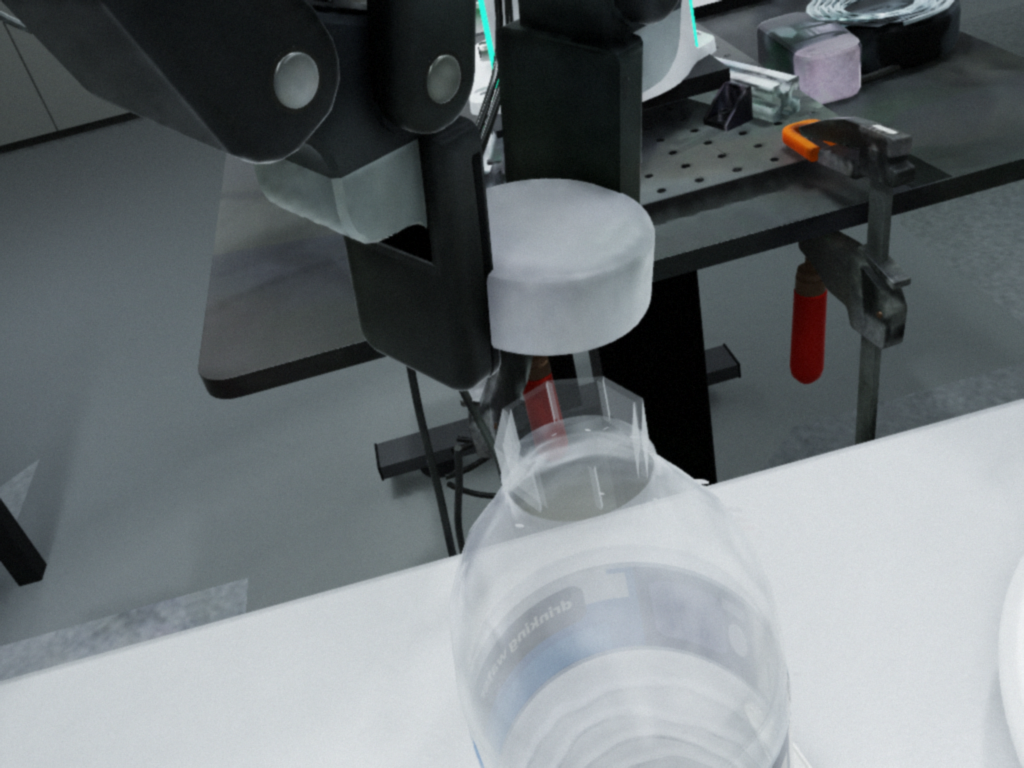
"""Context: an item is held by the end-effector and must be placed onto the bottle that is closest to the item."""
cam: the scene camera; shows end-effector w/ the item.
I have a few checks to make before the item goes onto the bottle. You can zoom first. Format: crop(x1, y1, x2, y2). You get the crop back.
crop(310, 90, 730, 510)
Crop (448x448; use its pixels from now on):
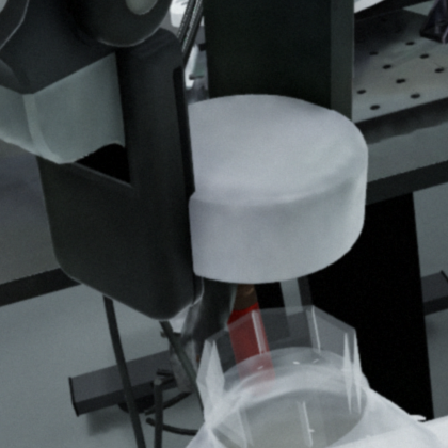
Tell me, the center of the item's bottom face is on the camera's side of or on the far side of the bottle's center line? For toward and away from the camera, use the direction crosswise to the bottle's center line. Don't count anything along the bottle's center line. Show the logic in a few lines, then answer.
Leading end at (252, 221), bottle at (275, 355)
Gap along the axis ≈ 21.1 mm
Pushed straight on, it lands at (277, 343)
Its miss has a component of 11.2 px away from the camera
Scale that way ≈ 4.22 px/mm
Offset = 11.2 / 4.22 = 2.7 mm
Answer: Far side
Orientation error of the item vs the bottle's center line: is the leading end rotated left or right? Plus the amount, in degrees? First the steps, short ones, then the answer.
Leading end at (252, 221)
10 mm back along its center line: (252, 156)
If it were straight, that would be at (239, 156)
The difference has a component of 12.3 px right
At about 7.75 px/mm, that's 12.3 / 7.75 = 1.6 mm
Its top leans asin(1.6 / 10) = 9° that way, so its leading end points left
Answer: Left, 9 deg
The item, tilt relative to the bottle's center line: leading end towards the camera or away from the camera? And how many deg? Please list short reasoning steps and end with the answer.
Leading end at (252, 221)
10 mm back along its center line: (252, 156)
If it were straight, that would be at (239, 156)
The difference has a component of 1.8 px towards the camera
At about 3.56 px/mm, that's 1.8 / 3.56 = 0.5 mm
Its top leans asin(0.5 / 10) = 3° that way, so its leading end points away from the camera
Answer: Away, 3 deg
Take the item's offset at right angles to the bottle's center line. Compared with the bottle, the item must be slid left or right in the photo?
Left
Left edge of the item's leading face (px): (143, 230)
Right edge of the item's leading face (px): (361, 213)
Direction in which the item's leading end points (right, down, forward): [0.03, 0.78, 0.62]
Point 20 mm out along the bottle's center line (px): (251, 240)
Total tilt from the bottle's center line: 10 deg
